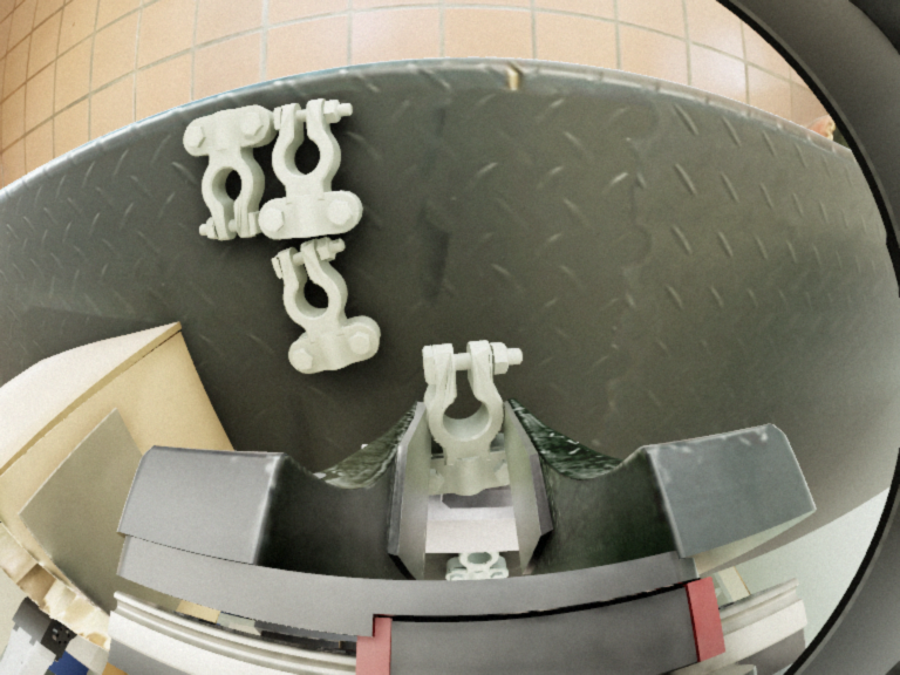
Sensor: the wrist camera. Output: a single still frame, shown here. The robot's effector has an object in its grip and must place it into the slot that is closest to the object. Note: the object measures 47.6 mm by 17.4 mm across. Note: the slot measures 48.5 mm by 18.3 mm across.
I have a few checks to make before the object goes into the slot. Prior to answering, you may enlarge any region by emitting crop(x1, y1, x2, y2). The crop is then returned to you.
crop(290, 270, 590, 570)
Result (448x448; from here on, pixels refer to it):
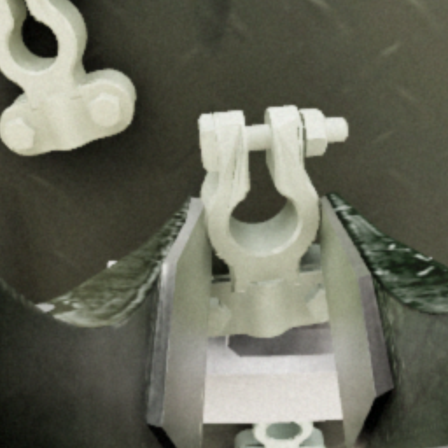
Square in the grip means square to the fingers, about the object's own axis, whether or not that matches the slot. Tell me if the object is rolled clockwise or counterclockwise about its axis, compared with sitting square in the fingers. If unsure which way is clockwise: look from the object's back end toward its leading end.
Counterclockwise
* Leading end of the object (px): (264, 318)
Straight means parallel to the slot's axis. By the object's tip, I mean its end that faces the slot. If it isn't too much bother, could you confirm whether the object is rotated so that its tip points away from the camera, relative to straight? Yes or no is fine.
No
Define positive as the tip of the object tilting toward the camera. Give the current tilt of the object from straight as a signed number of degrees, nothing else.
17
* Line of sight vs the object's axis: 48°
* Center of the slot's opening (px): (311, 327)
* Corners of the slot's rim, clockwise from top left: (226, 302), (387, 297), (398, 349), (226, 356)
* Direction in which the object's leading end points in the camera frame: [0.05, 0.94, 0.34]
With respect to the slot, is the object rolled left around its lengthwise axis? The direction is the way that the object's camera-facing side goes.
No
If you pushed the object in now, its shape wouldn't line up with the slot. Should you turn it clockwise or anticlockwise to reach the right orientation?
Turn it clockwise.
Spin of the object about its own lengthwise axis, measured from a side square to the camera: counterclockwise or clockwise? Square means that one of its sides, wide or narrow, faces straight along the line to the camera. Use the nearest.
Counterclockwise
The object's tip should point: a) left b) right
a
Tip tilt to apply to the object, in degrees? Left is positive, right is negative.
+8°
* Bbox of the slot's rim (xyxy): [226, 297, 398, 356]
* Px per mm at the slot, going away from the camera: 2.9
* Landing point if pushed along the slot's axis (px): (263, 327)
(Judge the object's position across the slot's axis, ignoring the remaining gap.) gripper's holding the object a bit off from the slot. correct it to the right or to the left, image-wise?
to the right
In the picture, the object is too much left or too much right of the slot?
Too much left
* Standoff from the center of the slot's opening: 4.7 mm
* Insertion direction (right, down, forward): [-0.02, 0.79, 0.62]
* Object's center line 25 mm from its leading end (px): (261, 246)
